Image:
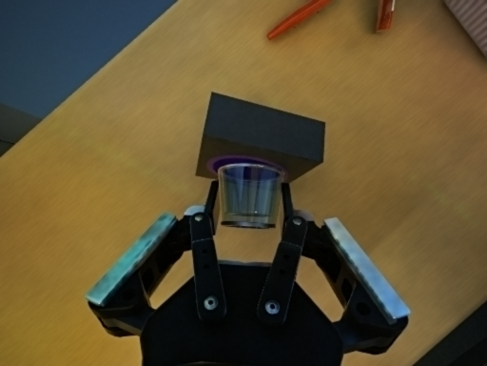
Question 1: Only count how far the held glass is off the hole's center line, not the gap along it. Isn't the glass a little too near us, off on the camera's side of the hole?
Yes

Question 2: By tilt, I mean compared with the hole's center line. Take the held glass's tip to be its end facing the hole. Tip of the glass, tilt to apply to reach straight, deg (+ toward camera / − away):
-5°

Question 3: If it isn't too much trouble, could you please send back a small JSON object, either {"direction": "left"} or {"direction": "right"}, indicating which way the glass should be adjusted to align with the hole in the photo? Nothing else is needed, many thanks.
{"direction": "left"}

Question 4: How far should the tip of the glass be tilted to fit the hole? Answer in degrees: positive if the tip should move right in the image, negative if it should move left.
+5°
